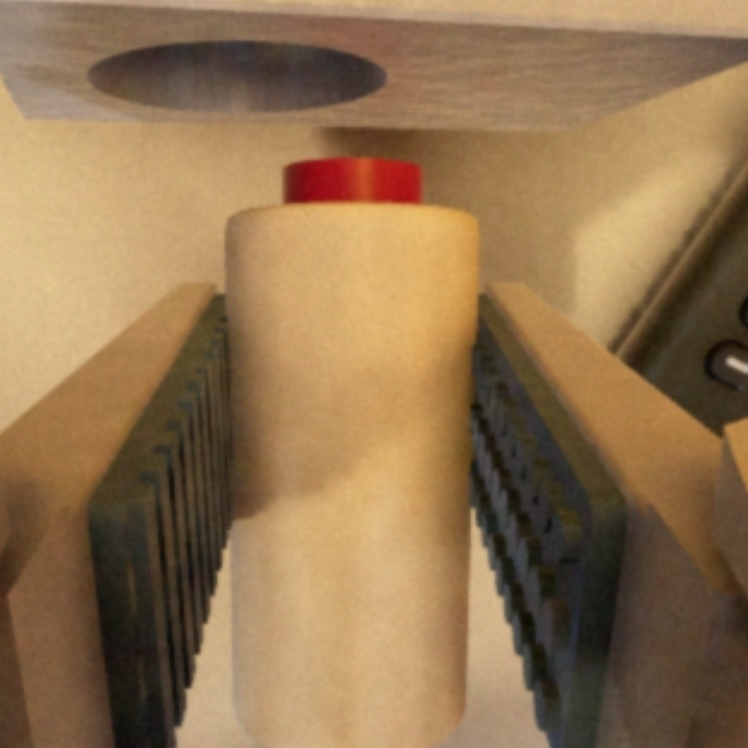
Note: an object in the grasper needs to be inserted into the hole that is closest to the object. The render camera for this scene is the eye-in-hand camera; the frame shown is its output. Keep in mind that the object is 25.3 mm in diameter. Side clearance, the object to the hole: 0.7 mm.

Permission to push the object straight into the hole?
Not yet. Move the object 10.3 mm to the left and 6.5 mm toward the viewer. Then slide it straight in.

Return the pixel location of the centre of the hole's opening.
(239, 82)

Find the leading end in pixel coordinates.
(352, 170)

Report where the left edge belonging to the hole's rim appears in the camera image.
(90, 84)

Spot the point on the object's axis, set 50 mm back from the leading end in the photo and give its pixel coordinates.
(349, 650)

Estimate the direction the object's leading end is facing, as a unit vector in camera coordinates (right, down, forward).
[0.00, -0.99, -0.17]

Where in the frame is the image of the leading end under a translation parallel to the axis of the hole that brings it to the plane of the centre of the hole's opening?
(350, 97)
